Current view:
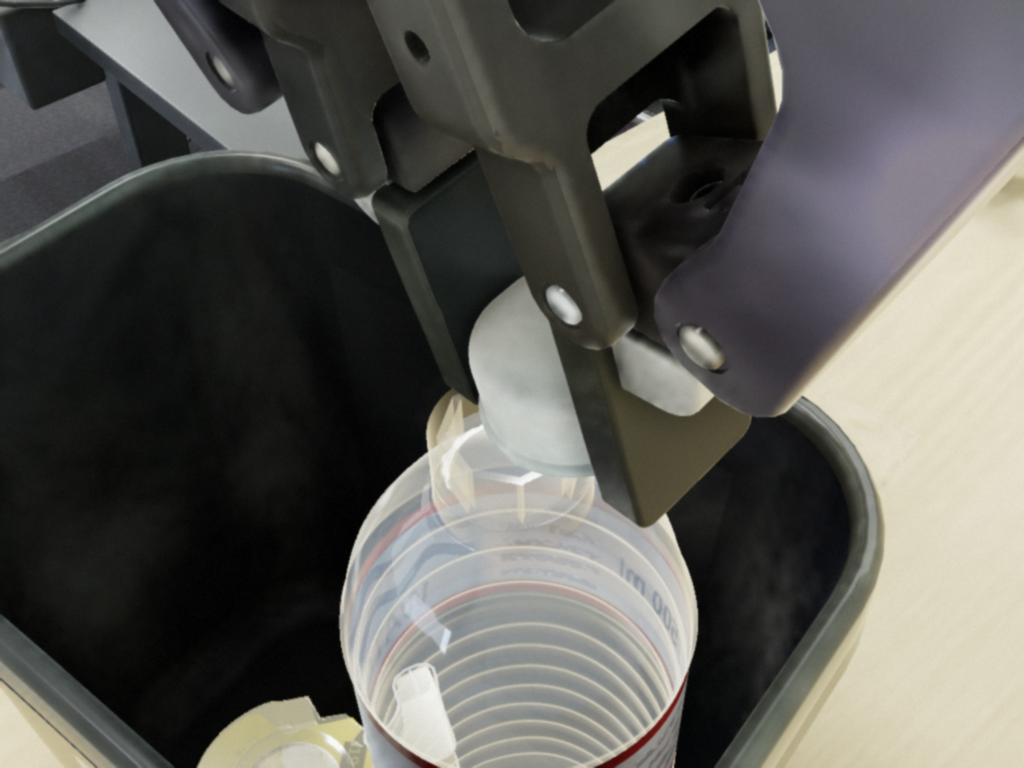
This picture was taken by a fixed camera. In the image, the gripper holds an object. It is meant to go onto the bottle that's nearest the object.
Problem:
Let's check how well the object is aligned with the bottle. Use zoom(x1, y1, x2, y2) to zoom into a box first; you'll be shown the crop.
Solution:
zoom(330, 160, 910, 740)
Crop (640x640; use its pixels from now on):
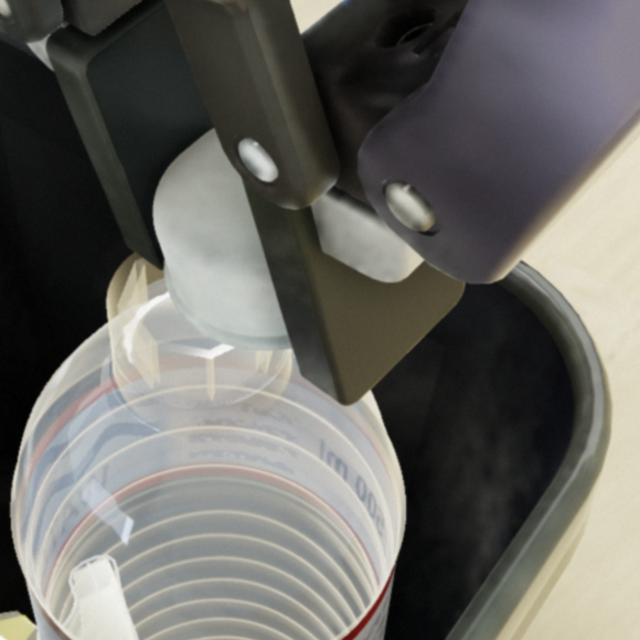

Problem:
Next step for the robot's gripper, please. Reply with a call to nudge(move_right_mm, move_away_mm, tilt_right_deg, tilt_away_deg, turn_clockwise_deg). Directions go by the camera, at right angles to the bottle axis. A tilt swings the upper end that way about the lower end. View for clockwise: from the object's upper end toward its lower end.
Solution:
nudge(-10.7, 7.6, 11, 3, 0)

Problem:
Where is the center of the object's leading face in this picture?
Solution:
(282, 254)

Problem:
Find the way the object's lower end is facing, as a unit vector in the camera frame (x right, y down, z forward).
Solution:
[0.22, 0.64, 0.73]

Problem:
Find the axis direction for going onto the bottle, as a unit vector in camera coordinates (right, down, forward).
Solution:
[0.03, 0.69, 0.72]

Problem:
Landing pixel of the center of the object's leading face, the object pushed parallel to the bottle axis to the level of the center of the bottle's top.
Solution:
(279, 338)
